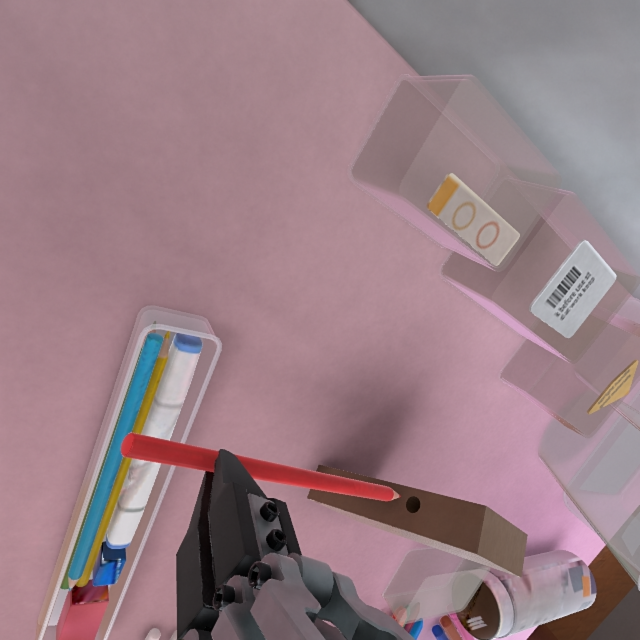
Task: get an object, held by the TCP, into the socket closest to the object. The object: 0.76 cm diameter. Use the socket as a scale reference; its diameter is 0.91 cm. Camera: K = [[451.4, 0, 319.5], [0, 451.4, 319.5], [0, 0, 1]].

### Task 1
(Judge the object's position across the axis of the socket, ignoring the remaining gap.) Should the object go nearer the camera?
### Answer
Yes
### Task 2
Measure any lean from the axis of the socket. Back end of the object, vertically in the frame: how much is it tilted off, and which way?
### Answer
9°, down
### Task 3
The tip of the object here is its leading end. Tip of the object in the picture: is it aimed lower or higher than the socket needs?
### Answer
higher
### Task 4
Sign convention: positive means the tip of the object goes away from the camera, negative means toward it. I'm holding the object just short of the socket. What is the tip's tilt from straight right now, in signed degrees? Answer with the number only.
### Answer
5
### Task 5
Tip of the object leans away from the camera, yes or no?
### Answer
Yes
